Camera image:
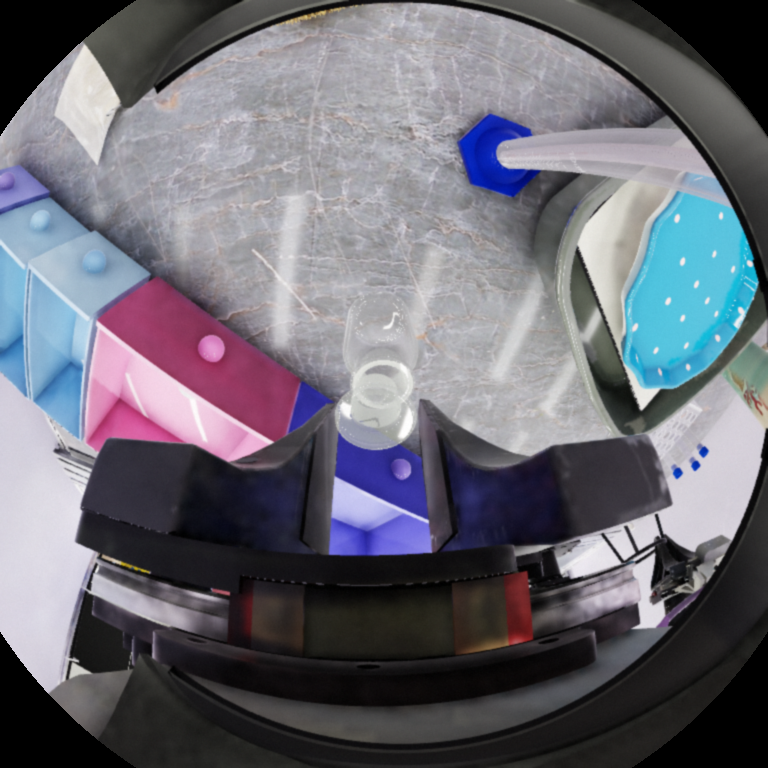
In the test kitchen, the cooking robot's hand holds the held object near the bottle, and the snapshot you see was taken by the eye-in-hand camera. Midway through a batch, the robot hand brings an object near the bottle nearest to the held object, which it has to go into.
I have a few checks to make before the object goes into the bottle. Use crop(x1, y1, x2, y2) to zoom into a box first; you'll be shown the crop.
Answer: crop(310, 340, 430, 460)
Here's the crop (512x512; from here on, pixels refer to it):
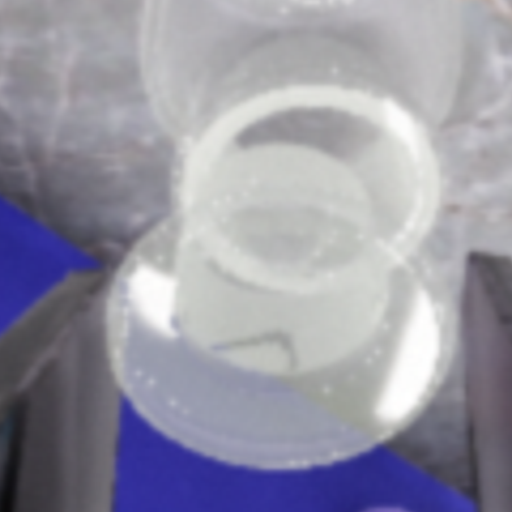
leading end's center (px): (279, 222)
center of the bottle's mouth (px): (311, 194)
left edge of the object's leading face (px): (187, 225)
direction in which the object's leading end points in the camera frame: [-0.03, -0.54, 0.84]
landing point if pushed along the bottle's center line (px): (279, 211)
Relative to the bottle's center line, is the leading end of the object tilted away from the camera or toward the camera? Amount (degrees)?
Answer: 4.2 degrees away
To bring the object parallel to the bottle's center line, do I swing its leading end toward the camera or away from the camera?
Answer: toward
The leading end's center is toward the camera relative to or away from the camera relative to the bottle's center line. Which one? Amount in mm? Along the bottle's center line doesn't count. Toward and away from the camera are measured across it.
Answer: 2 mm away
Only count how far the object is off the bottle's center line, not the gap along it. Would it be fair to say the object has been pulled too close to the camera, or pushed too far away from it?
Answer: pushed
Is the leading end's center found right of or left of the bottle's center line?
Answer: left
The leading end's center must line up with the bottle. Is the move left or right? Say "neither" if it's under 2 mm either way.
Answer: right
